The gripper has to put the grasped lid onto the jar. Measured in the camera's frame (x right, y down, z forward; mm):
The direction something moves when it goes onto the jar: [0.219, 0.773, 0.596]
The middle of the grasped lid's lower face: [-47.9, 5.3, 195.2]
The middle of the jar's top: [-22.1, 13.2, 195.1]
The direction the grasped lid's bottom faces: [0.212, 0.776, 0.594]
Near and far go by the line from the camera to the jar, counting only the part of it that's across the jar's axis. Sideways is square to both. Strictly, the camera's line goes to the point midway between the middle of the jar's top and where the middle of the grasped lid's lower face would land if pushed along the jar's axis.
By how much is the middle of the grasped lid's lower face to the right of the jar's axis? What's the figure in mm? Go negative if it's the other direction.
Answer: -20.1

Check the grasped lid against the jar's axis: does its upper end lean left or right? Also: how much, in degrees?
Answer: 0°

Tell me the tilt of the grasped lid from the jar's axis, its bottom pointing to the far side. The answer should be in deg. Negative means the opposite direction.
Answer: 0

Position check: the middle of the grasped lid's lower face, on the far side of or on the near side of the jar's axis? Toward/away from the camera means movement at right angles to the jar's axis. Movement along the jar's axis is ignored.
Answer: Far side
